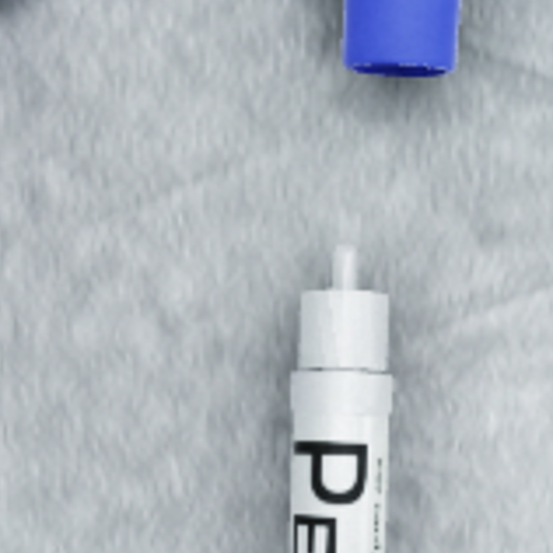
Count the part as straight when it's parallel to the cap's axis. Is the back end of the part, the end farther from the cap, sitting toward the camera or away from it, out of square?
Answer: Toward the camera
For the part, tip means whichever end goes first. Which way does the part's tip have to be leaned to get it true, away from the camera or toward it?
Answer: Toward
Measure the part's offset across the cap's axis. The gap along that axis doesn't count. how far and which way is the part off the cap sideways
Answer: 6.4 mm left
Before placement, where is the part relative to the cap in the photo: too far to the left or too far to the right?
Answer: It's too far to the left.
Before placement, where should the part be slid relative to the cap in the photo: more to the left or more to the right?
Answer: It should be slid more to the right.
